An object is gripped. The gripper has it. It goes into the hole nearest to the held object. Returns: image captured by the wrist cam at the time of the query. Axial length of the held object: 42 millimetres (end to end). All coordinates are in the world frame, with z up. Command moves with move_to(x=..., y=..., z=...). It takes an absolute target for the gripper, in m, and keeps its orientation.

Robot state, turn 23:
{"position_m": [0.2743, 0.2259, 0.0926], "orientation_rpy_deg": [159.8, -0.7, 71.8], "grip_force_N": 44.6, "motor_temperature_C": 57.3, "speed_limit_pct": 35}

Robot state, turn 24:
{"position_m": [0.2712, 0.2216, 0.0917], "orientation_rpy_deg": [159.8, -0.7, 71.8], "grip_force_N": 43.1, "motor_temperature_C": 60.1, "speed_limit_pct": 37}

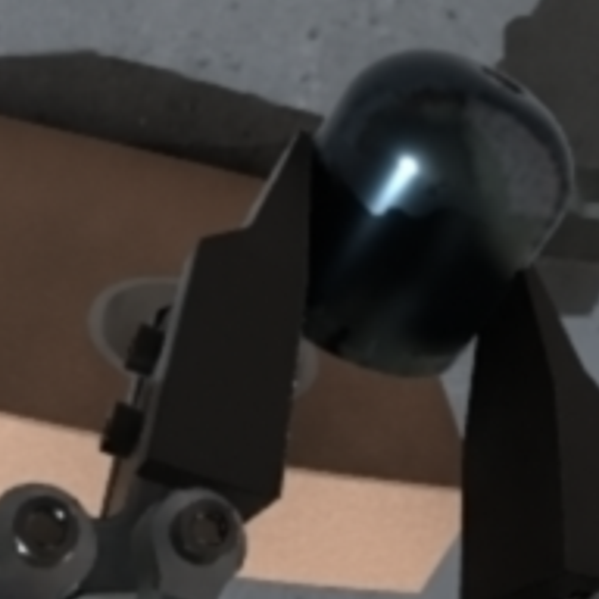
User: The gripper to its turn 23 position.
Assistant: move_to(x=0.2743, y=0.2259, z=0.0926)

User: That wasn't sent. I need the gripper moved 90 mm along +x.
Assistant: move_to(x=0.3612, y=0.2216, z=0.0917)
